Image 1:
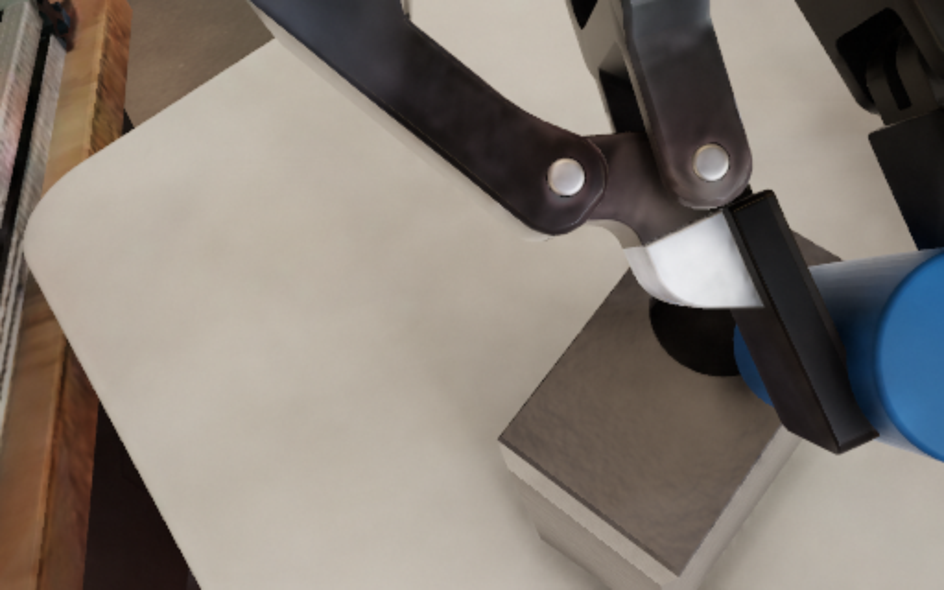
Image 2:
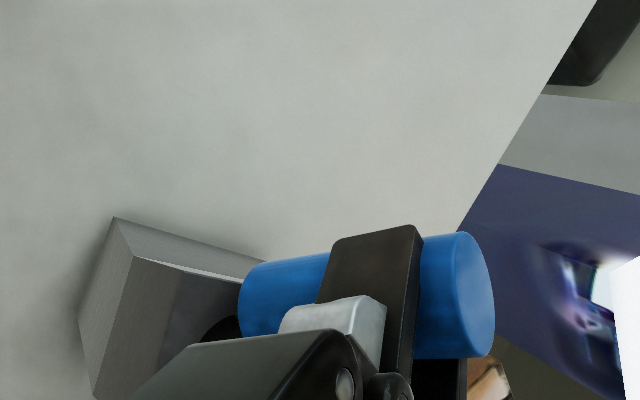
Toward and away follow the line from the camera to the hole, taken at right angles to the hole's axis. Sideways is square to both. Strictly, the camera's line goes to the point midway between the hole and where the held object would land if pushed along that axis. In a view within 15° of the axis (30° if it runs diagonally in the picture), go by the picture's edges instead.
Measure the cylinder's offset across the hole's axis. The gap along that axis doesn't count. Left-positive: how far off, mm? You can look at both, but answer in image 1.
-13.7 mm
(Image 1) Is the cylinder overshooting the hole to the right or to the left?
right
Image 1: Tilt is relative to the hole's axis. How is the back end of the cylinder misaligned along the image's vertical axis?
Tilted down
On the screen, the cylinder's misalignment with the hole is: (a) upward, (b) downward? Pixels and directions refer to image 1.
(b) downward
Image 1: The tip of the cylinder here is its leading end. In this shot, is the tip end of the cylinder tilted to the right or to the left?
It's tilted to the left.
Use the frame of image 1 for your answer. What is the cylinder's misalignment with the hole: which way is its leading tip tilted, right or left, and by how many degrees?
Left, 5 degrees
